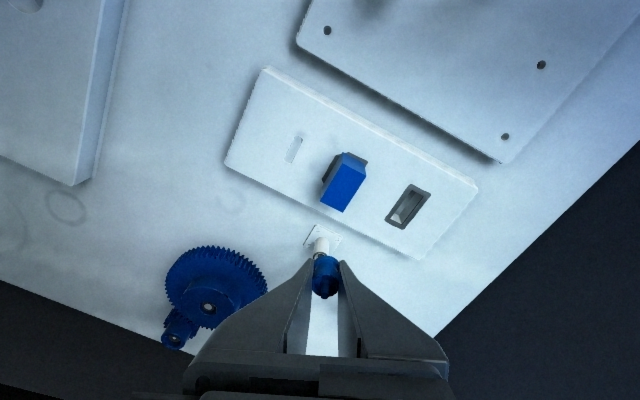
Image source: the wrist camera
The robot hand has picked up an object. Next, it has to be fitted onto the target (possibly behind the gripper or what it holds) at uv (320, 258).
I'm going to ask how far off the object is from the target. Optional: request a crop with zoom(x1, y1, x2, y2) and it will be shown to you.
zoom(260, 220, 360, 320)
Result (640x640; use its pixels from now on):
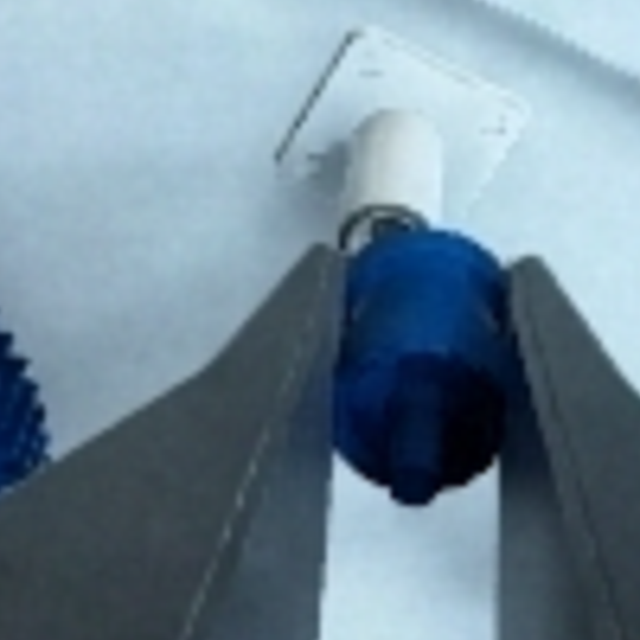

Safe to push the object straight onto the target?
No. Tilt the object's tail end 4° away from the camera, pivoting on its leading end. Move the object 3.5 mm left and 1.0 mm away from the camera. Then guide it straight on.

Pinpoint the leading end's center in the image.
(424, 303)

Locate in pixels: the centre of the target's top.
(387, 248)

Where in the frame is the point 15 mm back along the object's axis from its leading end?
(417, 423)

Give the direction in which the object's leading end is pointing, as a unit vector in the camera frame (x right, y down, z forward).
[0.06, -0.38, 0.92]

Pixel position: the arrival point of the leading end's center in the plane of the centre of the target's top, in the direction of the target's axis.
(429, 242)
